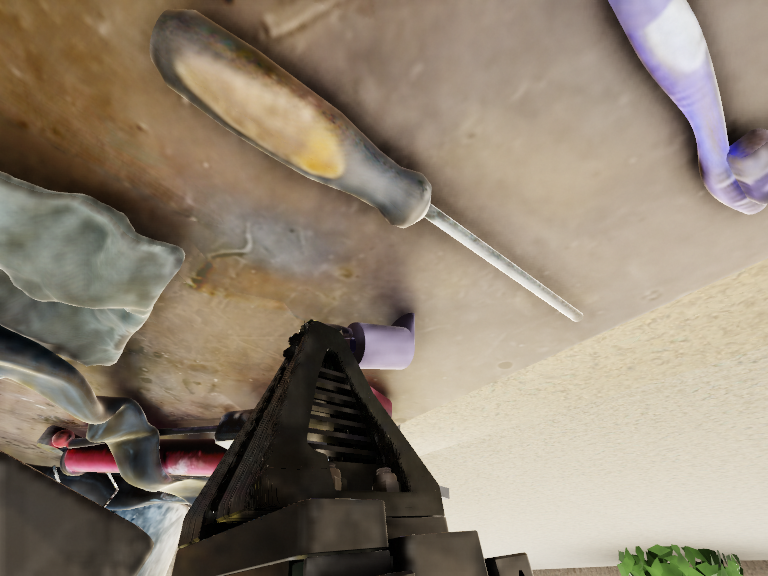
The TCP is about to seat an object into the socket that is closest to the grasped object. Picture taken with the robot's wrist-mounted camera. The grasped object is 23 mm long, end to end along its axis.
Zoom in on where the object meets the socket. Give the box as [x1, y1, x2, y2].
[300, 290, 400, 390]
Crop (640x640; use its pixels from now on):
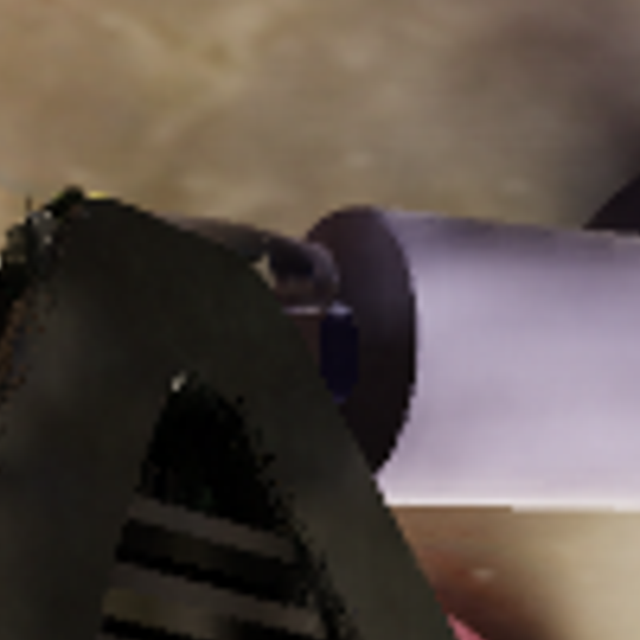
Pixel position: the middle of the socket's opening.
(338, 352)
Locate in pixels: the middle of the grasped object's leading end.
(328, 278)
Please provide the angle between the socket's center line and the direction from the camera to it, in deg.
59 degrees
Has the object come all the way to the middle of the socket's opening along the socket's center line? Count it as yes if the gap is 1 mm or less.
yes
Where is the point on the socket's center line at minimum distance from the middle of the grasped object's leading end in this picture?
(332, 351)
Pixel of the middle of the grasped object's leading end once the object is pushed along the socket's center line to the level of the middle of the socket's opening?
(335, 278)
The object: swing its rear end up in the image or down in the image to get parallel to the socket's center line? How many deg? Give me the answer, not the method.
0 degrees
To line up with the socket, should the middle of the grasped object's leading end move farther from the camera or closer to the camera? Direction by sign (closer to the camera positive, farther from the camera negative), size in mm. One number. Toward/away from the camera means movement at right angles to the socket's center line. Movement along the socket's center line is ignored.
+1.5
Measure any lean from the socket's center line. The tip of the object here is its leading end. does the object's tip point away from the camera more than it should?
yes
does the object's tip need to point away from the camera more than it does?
no
